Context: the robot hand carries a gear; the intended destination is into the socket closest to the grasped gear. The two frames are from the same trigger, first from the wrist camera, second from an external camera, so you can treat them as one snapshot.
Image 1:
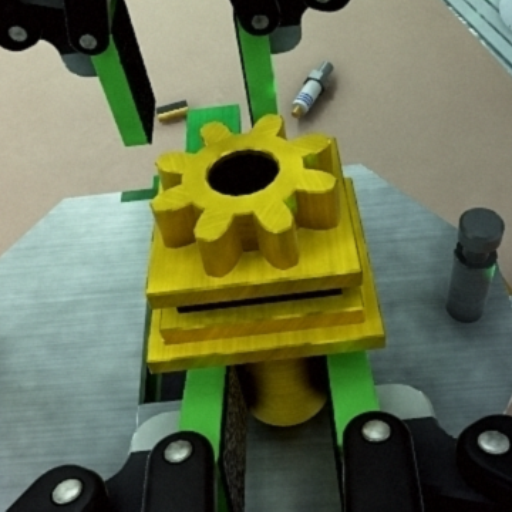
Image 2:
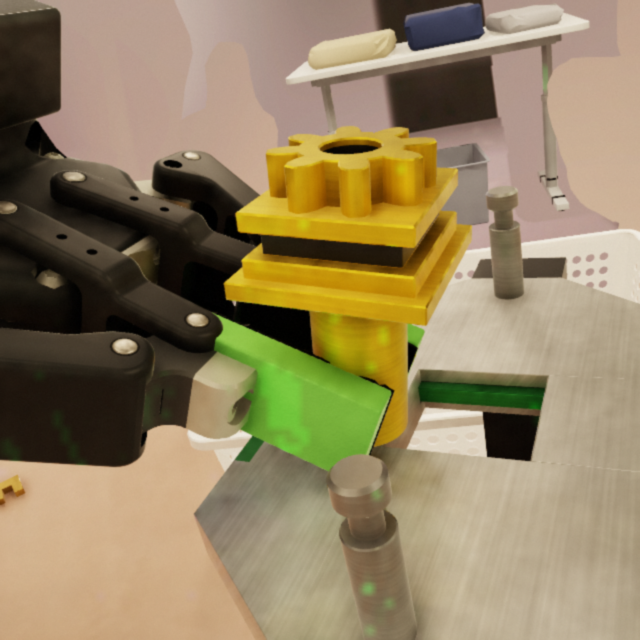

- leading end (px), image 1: [285, 383]
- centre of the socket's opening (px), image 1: [209, 332]
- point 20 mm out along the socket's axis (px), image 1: [195, 294]
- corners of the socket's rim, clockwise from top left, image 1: [148, 283], [271, 270], [279, 390], [138, 404]
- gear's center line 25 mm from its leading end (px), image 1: [272, 320]
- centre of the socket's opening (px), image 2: [468, 409]
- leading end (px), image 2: [363, 419]
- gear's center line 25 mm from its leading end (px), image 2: [359, 332]
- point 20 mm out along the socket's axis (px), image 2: [460, 343]
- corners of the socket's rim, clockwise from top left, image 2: [419, 369], [548, 375], [530, 460], [381, 445]
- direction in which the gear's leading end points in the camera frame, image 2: [0.07, 0.88, 0.48]
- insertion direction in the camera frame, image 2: [0.19, 0.88, 0.43]
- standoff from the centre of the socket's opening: 9.4 mm
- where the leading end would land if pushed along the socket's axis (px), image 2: [369, 449]
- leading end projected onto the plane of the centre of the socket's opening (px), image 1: [288, 399]
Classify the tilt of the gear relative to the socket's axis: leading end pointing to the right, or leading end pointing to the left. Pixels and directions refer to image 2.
left
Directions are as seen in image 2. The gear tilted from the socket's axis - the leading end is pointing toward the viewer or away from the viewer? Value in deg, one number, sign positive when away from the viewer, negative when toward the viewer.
+2
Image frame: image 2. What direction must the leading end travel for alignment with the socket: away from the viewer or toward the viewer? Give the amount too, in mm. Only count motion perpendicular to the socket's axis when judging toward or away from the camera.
11.8 mm away
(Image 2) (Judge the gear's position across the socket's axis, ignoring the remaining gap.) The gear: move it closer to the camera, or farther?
Farther
